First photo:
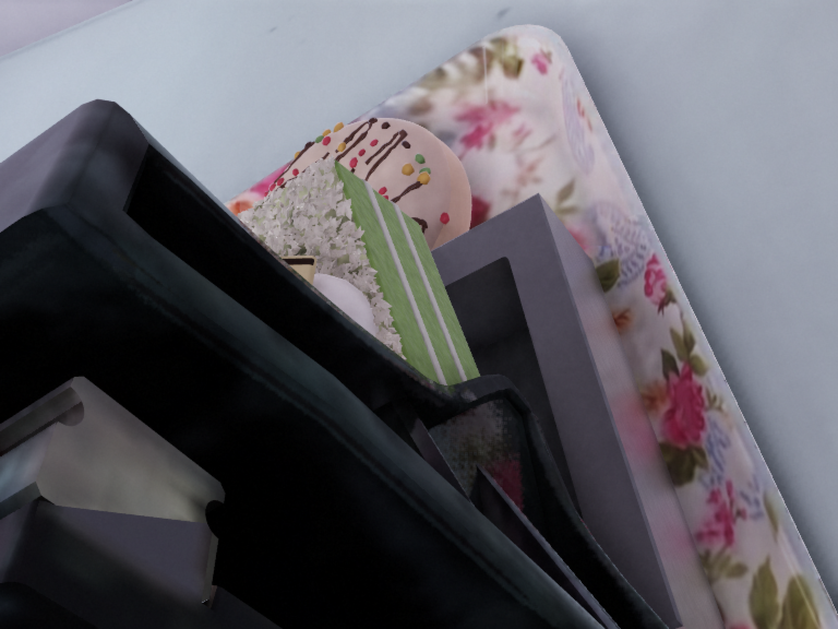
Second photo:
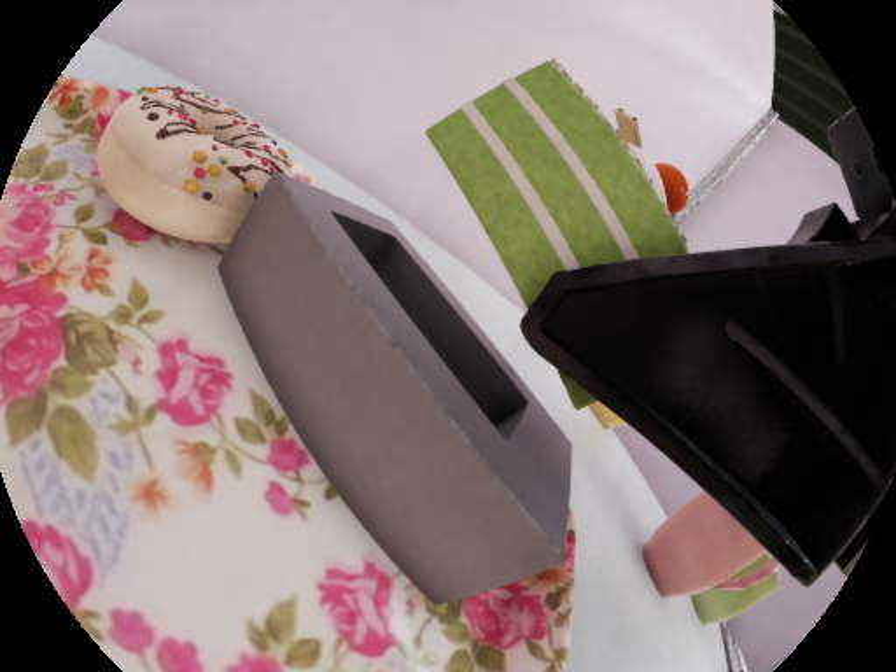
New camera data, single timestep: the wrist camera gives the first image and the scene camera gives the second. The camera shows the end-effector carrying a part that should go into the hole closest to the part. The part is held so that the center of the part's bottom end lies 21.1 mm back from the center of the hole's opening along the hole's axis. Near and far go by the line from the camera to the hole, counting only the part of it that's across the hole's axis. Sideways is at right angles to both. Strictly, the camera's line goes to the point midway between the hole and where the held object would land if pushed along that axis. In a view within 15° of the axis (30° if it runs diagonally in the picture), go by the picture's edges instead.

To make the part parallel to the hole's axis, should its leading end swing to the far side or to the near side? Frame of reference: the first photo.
Near side
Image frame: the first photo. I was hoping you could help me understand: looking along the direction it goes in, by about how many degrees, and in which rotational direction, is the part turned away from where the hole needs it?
3.4° counterclockwise
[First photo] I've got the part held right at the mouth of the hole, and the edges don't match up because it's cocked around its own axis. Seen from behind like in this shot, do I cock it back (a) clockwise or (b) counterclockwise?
a
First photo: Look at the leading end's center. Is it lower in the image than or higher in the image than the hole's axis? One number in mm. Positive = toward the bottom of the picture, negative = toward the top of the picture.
5
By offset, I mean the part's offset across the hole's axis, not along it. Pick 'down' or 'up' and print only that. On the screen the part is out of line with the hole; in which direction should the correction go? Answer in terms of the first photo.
up
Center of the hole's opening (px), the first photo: [475, 405]
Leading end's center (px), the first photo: [410, 389]
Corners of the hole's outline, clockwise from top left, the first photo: [391, 314], [507, 253], [585, 525], [438, 582]
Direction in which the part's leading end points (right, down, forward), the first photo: [0.46, 0.27, 0.84]
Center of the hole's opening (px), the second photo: [435, 311]
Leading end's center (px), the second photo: [509, 264]
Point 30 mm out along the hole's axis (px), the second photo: [527, 226]
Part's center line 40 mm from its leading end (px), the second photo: [661, 185]
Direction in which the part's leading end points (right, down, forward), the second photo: [-0.83, 0.44, 0.34]
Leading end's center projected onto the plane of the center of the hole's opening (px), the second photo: [441, 326]
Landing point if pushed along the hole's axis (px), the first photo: [465, 430]
